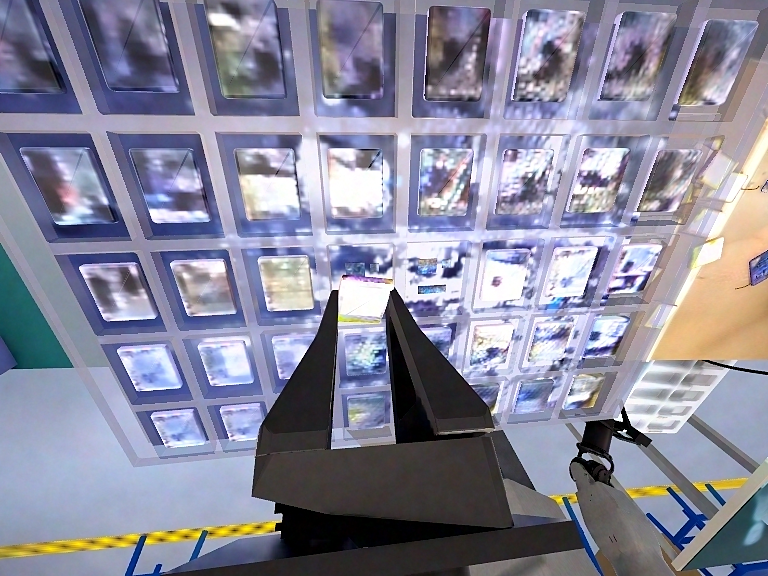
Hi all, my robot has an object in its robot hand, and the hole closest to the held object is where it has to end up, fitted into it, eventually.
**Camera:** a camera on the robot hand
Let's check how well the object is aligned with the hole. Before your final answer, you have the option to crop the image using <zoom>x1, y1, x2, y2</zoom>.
<zoom>280, 230, 440, 390</zoom>
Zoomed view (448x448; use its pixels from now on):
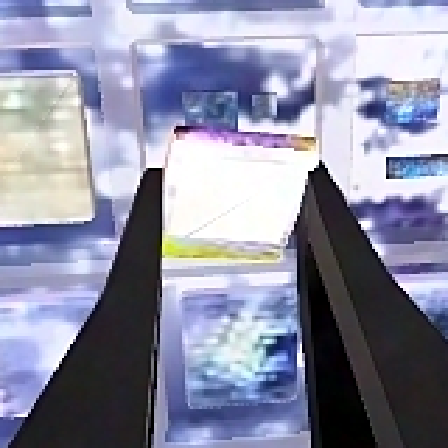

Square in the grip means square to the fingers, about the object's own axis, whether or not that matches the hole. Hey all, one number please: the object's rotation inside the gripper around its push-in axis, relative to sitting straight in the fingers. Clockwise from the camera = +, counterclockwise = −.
6.6°

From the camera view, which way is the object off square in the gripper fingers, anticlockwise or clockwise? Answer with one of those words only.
clockwise

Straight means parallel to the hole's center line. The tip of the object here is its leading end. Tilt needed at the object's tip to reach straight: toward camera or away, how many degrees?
Away, 21.9°

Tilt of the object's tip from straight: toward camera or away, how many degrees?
Toward, 21.9°

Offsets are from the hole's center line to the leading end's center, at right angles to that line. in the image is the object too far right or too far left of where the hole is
too far left

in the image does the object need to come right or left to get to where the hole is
right

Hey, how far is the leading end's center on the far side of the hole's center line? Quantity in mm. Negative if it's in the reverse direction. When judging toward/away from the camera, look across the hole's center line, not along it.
+1.9

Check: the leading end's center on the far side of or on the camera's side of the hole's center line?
far side

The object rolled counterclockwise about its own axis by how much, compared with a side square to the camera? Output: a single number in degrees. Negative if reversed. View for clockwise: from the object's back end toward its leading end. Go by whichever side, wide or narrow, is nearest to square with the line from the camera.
-13.8

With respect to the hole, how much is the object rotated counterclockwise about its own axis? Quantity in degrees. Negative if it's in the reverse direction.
-11.4

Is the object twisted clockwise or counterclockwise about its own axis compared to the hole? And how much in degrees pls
clockwise, 11.4°

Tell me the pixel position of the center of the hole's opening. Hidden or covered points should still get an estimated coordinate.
(231, 153)

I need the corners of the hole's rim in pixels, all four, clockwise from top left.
(129, 44), (324, 38), (320, 247), (148, 257)

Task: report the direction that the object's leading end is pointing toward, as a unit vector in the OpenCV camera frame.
[-0.11, -0.74, 0.67]

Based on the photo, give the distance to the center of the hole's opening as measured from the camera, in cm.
16.2 cm

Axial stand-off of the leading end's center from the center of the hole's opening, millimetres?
11.0 mm

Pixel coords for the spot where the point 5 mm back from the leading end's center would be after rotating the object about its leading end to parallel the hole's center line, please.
(231, 200)

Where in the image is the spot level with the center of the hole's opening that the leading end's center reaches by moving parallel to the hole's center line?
(227, 162)
